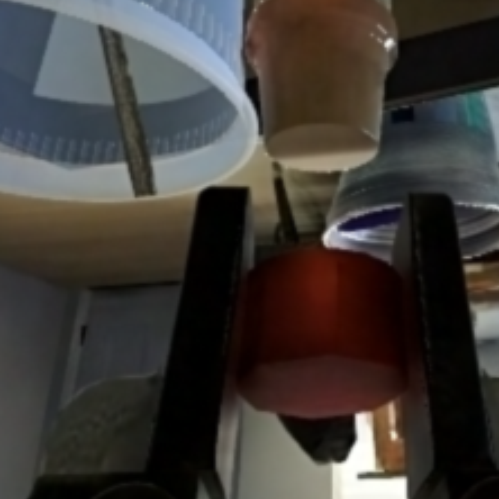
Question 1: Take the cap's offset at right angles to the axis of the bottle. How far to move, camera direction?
4.7 mm toward the camera.
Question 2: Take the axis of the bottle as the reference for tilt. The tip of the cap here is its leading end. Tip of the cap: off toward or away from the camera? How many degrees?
Away, 13°
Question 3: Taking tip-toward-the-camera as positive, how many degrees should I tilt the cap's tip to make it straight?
13 degrees
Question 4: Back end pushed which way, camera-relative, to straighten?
Away from the camera.
